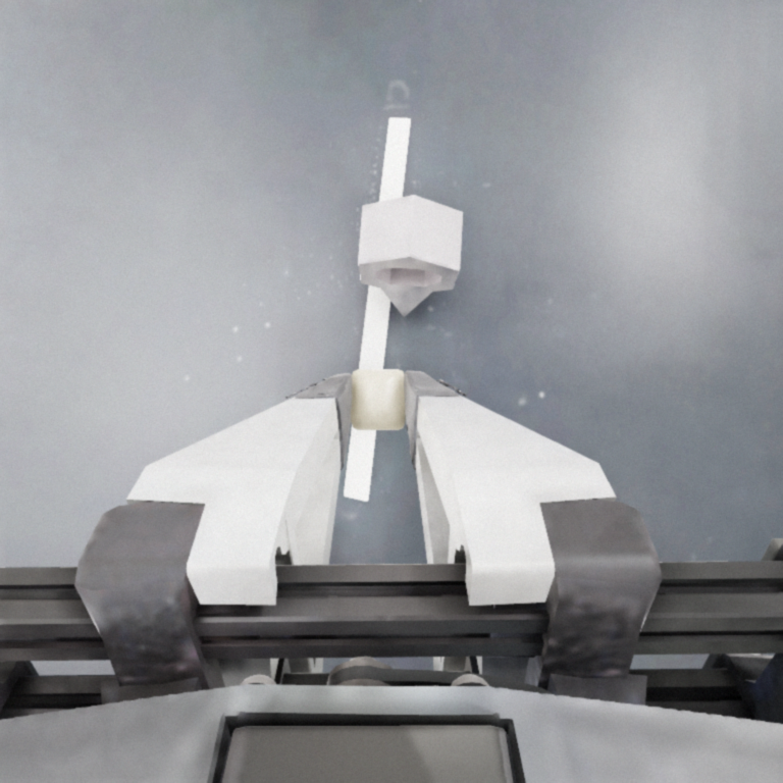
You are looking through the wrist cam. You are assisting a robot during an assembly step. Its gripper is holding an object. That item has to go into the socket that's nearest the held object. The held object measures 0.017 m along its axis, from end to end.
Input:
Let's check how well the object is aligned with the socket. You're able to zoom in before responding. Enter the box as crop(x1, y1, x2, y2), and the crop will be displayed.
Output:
crop(260, 220, 520, 480)
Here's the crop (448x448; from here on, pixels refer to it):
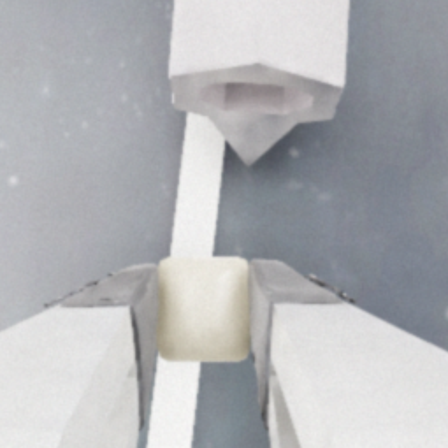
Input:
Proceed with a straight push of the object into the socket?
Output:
Not yet. Swing the object's tail end 4° left and 3° away from the camera, pivoting on its leading end. Shift the object 0.007 m right. Then slide it straight in.
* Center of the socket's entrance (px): (254, 98)
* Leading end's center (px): (203, 259)
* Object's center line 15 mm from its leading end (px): (203, 347)
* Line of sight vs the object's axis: 77°
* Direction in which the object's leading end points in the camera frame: [-0.01, -0.98, 0.20]
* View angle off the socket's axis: 70°
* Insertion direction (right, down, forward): [0.07, -0.99, 0.14]
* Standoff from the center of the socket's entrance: 0.028 m
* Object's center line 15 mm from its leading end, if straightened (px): (197, 347)
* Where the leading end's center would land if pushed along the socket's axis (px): (215, 98)
